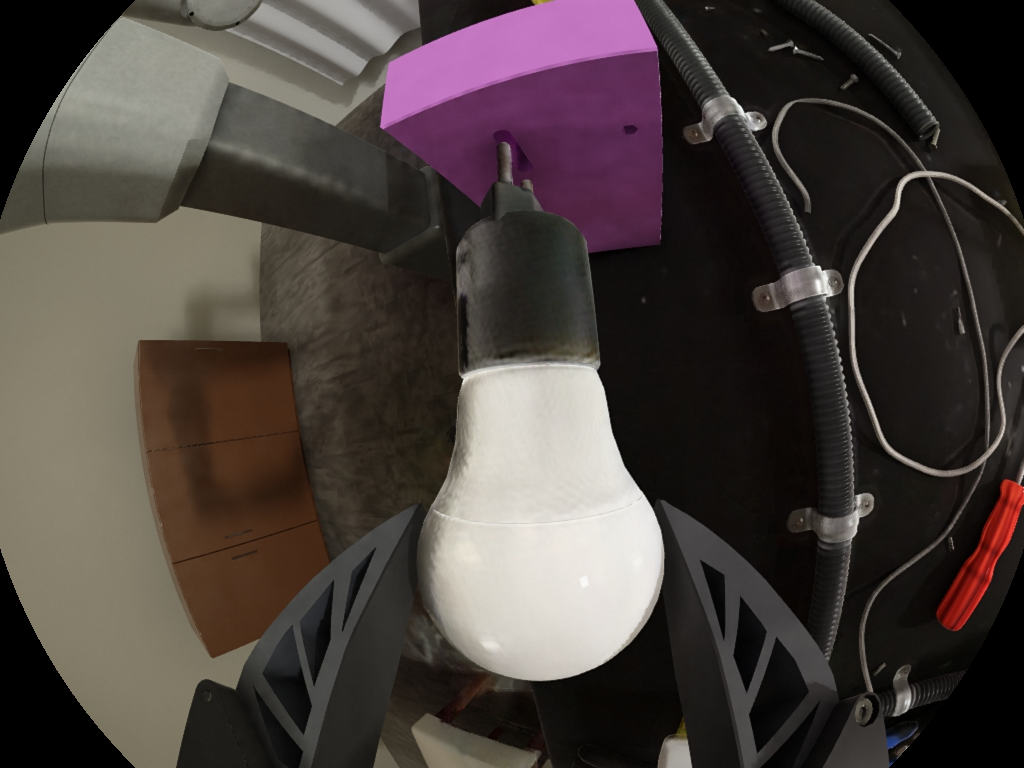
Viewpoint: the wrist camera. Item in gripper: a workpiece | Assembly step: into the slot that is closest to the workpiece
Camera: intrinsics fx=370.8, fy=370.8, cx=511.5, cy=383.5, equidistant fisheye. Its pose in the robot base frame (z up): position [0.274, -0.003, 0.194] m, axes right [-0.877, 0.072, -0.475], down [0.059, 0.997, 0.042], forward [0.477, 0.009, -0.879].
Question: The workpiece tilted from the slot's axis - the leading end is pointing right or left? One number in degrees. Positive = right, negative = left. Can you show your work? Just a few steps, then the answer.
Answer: Leading end at [515, 164]
50 mm back along its center line: [527, 323]
If it were straight, that would be at [529, 329]
The difference has a component of 1.2 px left
At about 3.96 px/mm, that's 1.2 / 3.96 = 0.3 mm
Its rear end leans asin(0.3 / 50) = 0° that way
So: 0

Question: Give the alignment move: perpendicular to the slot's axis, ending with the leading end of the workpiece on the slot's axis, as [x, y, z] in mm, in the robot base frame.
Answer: [-1.2, 0.0, 2.5]

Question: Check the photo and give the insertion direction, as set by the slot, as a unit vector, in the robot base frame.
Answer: [0.00, -1.00, 0.00]

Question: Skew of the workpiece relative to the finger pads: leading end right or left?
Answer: left

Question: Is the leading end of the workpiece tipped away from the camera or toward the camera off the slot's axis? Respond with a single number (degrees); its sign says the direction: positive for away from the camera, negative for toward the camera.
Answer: 8

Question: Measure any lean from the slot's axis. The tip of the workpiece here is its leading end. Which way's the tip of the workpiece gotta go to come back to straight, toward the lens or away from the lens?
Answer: Toward

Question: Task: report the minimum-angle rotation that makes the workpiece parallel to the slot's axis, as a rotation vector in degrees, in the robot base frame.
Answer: [-7, 0, -3]

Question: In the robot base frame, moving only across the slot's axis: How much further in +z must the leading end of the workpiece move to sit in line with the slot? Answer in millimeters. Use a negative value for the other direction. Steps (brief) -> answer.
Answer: Move right ≈ 0.1 mm, along [-0.91, 0.00, -0.43]
Move away from the camera ≈ -2.8 mm, along [0.43, 0.00, -0.91]
z: 0.1 × -0.43 + -2.8 × -0.91 = 2.5 mm
So: 2.5

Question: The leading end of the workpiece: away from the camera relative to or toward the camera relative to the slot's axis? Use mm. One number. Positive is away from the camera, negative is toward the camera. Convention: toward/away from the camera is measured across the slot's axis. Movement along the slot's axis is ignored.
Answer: 2.8

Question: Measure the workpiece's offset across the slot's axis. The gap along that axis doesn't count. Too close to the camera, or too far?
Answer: Too far.
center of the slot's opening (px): [514, 152]
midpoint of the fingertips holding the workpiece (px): [538, 529]
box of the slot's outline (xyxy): [493, 130, 532, 171]
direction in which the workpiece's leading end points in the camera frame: [-0.06, -0.99, 0.13]
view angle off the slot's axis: 55°
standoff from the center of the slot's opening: 2.7 mm
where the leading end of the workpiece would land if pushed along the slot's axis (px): [514, 157]
